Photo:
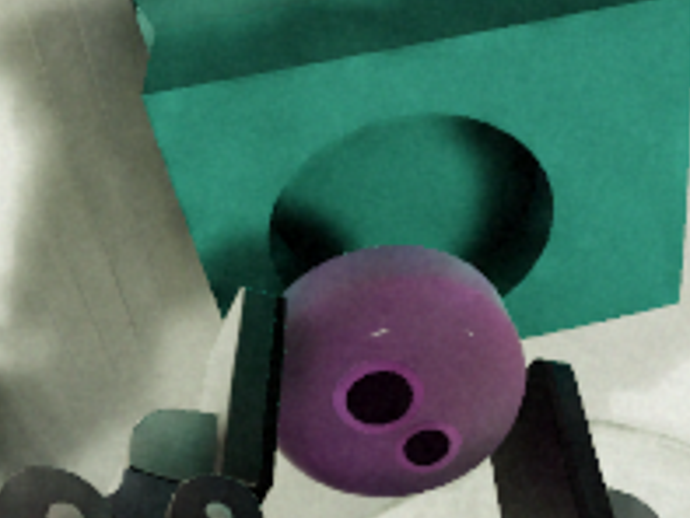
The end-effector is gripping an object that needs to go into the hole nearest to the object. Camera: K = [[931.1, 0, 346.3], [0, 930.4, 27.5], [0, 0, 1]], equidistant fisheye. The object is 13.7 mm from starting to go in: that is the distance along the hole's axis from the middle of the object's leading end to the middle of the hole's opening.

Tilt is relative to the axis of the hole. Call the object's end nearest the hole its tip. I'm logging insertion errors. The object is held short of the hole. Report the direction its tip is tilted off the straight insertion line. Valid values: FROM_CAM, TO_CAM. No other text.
FROM_CAM

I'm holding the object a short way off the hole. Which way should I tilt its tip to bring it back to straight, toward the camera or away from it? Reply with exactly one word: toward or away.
toward

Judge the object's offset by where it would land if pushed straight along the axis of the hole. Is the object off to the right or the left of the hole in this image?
The left

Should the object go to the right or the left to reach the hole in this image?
The right

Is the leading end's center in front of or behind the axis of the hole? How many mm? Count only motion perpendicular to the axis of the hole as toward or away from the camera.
Behind, 15 mm

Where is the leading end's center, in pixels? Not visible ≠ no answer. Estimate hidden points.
[382, 353]

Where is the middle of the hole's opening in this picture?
[412, 233]

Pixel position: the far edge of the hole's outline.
[425, 329]

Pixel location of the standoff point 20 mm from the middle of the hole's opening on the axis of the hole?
[427, 314]

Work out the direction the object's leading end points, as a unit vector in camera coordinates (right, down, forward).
[-0.11, -0.25, 0.96]

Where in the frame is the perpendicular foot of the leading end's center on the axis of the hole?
[422, 287]

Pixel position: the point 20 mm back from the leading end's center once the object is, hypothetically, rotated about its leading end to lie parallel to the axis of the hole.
[395, 444]

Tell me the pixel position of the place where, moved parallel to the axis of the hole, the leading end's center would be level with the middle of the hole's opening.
[375, 299]
